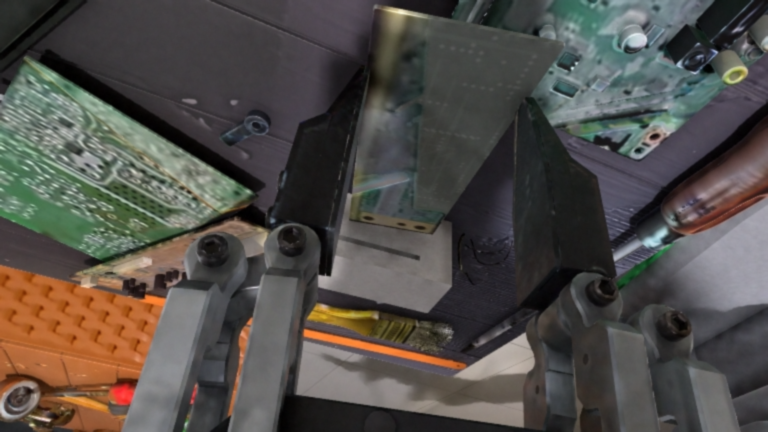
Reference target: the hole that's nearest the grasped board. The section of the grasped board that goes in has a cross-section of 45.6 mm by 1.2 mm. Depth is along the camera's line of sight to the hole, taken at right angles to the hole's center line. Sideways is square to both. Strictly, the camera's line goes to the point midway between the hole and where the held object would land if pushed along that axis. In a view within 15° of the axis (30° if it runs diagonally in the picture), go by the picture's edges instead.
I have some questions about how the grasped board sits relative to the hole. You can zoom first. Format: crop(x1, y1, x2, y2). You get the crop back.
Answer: crop(200, 0, 620, 420)
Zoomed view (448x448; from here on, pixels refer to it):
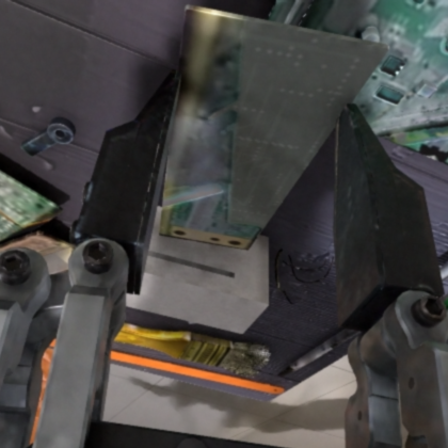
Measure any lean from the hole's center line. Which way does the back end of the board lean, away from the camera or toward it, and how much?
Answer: Toward the camera, 21 degrees.
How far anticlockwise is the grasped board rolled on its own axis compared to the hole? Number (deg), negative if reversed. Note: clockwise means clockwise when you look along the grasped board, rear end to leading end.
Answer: 1
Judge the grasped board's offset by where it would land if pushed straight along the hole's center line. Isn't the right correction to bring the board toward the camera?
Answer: Yes
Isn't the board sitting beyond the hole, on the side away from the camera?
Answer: Yes
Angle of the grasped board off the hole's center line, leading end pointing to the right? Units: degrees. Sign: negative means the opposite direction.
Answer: 3
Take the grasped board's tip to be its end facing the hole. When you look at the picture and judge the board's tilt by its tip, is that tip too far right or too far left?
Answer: The tip is too far right.
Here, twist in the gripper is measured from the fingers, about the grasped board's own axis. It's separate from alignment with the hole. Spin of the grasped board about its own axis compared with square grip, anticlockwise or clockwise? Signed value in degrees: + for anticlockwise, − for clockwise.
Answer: 1
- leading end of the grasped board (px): [203, 242]
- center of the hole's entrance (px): [191, 264]
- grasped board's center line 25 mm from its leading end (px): [210, 224]
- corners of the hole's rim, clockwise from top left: [147, 250], [234, 273], [234, 278], [146, 255]
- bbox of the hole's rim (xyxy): [146, 250, 234, 278]
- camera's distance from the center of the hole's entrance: 25.6 cm
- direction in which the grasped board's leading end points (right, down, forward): [-0.11, 0.33, 0.94]
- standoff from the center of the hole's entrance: 14.4 mm
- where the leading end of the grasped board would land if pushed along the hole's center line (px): [194, 257]
